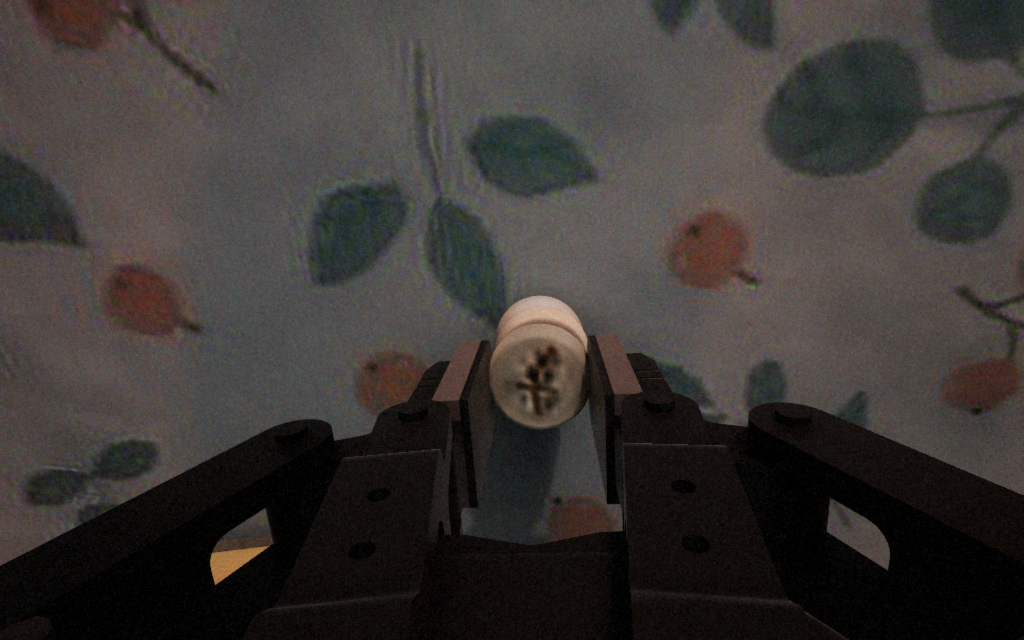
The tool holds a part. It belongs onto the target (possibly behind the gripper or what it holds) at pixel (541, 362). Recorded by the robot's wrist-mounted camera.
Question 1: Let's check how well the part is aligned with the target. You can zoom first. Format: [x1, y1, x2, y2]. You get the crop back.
[460, 310, 620, 470]
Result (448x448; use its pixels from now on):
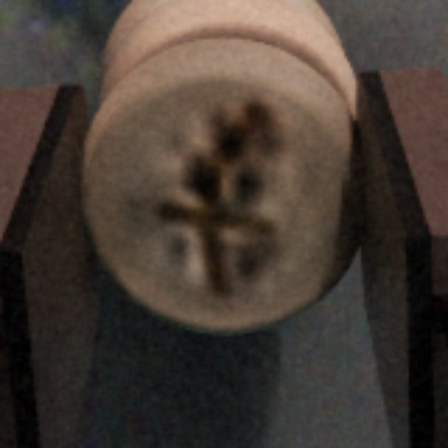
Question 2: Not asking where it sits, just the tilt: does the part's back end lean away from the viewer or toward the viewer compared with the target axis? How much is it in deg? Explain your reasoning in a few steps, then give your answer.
If it were straight, the part would be seen about 26° from end-on
It's seen about 19° from end-on
Its back end leans 26 - 19 = 7° toward the viewer, so its leading end points away from the viewer
Final answer: Toward, 7 deg
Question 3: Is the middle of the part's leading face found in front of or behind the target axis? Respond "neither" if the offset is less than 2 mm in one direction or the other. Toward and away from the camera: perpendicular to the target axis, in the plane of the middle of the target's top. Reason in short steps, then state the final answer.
Leading end at (225, 166), target at (229, 145)
Gap along the axis ≈ 3.8 mm
Pushed straight on, it lands at (225, 147)
Its miss has a component of 1.7 px away from the viewer
Scale that way ≈ 9.99 px/mm
Offset = 1.7 / 9.99 = 0.2 mm
Final answer: neither
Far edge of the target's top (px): (228, 262)
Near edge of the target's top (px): (229, 22)
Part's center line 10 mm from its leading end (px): (222, 205)
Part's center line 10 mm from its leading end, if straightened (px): (224, 219)
